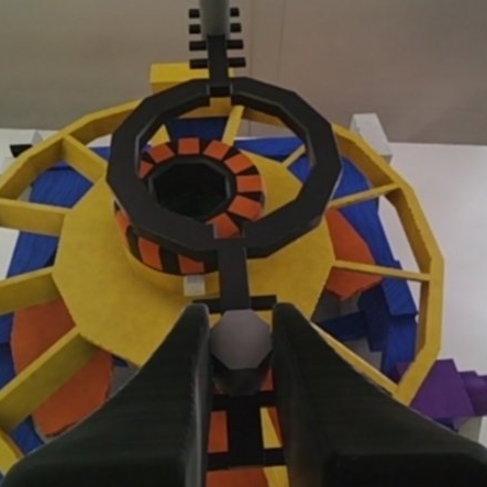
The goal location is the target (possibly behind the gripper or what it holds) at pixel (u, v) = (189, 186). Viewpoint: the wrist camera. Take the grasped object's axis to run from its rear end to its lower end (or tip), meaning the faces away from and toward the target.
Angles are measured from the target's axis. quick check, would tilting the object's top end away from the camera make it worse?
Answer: no

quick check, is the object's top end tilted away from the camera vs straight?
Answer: no

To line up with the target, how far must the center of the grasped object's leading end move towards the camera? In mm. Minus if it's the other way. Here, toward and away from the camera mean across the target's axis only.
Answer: -2.1
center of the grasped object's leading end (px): (224,164)
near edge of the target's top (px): (191,247)
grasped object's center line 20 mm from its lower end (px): (223,126)
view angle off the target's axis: 44°
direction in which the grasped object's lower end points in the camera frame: [-0.01, 0.58, 0.81]
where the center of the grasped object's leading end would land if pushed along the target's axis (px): (225,187)
